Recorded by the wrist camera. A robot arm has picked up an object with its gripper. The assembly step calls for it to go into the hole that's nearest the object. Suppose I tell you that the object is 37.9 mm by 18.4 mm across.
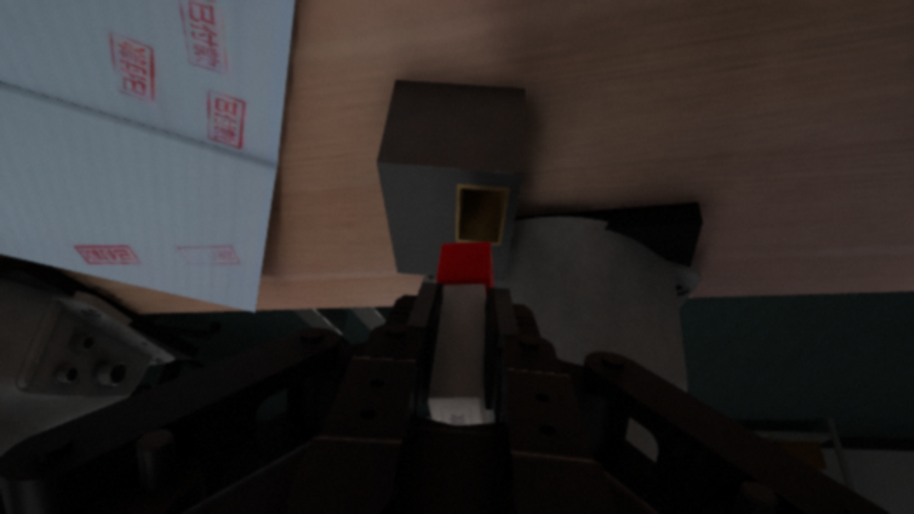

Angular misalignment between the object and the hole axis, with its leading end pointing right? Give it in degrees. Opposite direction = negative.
0
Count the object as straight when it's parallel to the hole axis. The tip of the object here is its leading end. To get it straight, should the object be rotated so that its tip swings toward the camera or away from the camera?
Toward the camera
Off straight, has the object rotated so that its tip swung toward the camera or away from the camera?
Away from the camera
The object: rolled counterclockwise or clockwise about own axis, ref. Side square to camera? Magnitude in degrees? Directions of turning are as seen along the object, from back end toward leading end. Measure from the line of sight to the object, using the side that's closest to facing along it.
counterclockwise, 8°
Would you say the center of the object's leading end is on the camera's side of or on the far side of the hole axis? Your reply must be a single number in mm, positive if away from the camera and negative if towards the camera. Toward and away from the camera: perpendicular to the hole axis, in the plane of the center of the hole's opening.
-10.5
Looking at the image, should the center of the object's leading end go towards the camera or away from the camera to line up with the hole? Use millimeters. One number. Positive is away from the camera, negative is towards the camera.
+10.5
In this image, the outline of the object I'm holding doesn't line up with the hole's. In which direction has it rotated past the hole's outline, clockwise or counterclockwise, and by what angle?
Counterclockwise, 8°.
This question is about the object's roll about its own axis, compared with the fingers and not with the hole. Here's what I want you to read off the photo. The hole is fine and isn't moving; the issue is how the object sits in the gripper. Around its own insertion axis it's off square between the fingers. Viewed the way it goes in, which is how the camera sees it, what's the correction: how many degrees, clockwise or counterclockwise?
9 degrees clockwise
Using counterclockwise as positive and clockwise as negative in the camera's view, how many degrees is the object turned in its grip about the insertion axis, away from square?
+9°
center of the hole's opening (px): (480, 217)
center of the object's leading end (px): (470, 280)
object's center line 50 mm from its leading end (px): (462, 386)
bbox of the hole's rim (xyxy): [458, 188, 506, 242]
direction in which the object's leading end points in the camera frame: [0.07, -0.63, 0.78]
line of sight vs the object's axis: 42°
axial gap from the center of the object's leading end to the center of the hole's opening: 38.4 mm
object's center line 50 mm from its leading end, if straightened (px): (460, 409)
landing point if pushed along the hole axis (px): (476, 202)
